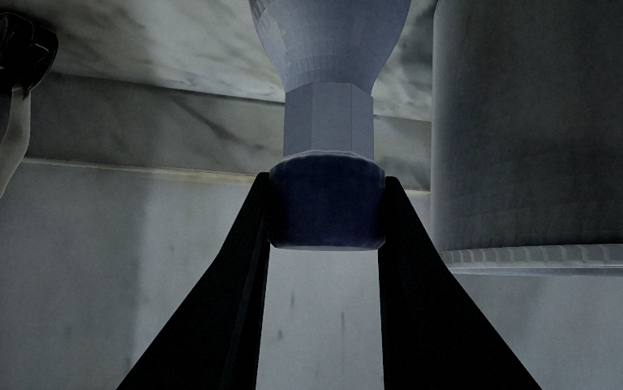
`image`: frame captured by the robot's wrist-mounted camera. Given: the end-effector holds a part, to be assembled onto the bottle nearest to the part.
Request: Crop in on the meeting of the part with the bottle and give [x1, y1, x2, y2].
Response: [230, 70, 440, 280]
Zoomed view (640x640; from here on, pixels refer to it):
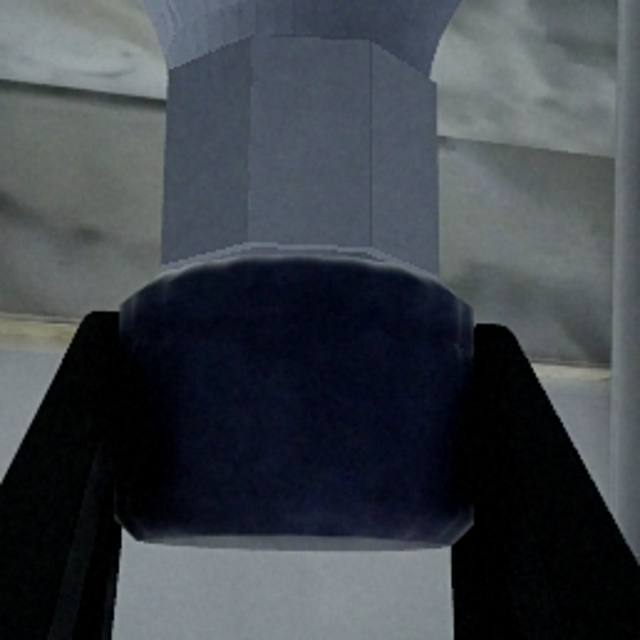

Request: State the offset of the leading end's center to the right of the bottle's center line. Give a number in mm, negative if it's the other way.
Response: 0.1
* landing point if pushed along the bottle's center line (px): (296, 275)
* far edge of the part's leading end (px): (294, 337)
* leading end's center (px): (295, 299)
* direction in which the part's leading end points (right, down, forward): [0.02, -0.98, 0.19]
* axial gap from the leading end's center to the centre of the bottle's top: 2.5 mm
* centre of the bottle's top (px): (294, 287)

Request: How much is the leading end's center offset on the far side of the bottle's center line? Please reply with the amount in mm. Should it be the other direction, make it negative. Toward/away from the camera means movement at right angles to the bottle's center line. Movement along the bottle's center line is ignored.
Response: -4.3

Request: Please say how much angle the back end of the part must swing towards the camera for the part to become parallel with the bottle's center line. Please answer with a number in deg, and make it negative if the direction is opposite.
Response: 1.3

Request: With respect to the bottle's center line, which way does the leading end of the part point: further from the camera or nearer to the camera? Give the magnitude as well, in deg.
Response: 1.3° nearer
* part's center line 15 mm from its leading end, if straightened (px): (292, 449)
